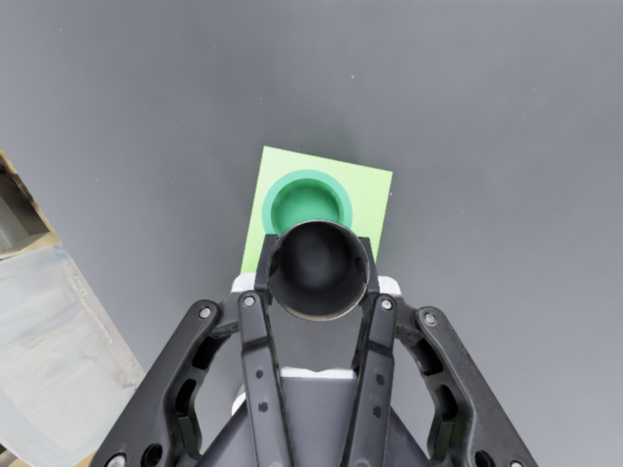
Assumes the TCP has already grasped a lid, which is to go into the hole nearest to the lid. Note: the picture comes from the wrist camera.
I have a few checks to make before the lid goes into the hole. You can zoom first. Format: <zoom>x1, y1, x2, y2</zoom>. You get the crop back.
<zoom>160, 80, 430, 350</zoom>
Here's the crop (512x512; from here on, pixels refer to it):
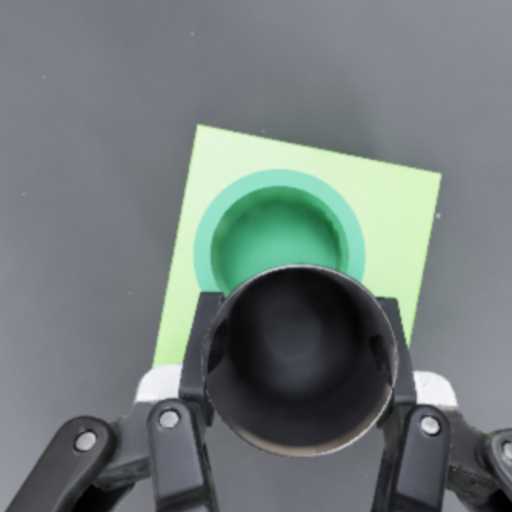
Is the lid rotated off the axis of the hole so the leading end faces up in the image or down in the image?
up
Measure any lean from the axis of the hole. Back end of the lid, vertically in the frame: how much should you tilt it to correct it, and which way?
3°, up
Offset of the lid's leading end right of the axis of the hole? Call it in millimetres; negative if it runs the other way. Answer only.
5.1
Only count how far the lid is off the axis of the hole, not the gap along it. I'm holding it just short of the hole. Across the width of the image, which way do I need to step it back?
To the left.
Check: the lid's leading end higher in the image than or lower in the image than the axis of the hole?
lower
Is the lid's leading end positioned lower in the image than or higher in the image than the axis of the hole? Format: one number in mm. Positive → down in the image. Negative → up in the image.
29.8
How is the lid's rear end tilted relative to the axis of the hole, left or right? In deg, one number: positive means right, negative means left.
-1
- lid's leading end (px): (292, 329)
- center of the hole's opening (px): (280, 255)
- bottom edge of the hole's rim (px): (280, 324)
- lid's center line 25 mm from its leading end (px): (295, 341)
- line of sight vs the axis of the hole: 4°
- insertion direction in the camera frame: [-0.04, -0.01, 1.00]
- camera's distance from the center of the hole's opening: 16.3 cm
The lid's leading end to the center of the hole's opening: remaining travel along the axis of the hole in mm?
Hard to tell from nearly end-on: probably 0 to 17 mm. A side view would help.
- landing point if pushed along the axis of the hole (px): (292, 328)
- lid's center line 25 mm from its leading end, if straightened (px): (296, 337)
